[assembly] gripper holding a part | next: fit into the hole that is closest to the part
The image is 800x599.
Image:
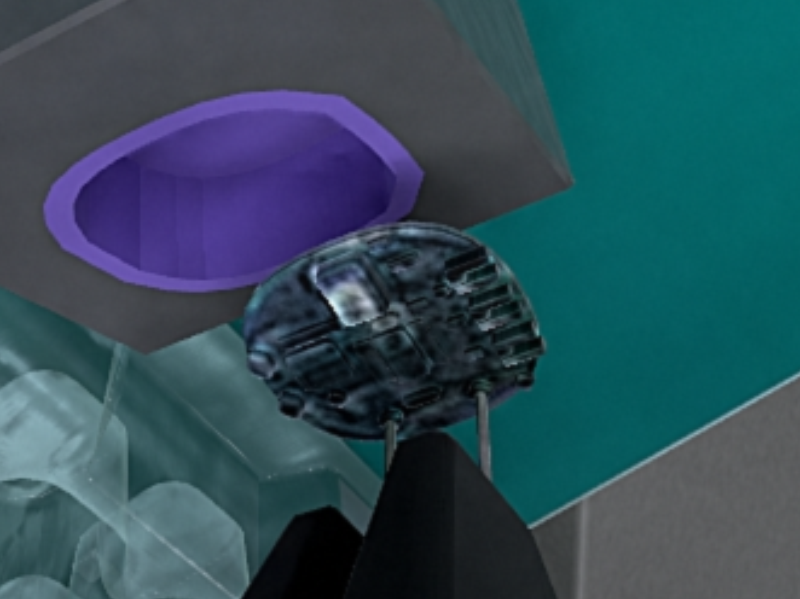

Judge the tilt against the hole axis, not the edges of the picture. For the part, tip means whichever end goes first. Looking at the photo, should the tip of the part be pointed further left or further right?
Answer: It should be pointed further left.
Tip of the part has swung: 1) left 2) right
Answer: 2
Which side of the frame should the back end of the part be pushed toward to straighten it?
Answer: Right
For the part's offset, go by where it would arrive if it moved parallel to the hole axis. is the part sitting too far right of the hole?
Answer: yes
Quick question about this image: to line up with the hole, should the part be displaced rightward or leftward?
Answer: It should be displaced leftward.
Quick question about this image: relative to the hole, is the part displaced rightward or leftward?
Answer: It's displaced rightward.
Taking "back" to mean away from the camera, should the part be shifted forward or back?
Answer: back
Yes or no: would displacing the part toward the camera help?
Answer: No
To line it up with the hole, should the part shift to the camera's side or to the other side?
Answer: the other side
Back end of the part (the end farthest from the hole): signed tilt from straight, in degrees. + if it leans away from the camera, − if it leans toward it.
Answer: -24.0°
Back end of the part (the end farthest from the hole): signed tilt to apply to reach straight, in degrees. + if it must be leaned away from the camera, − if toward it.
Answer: 24.0°
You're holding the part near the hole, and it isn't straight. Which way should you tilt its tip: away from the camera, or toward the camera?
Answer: toward
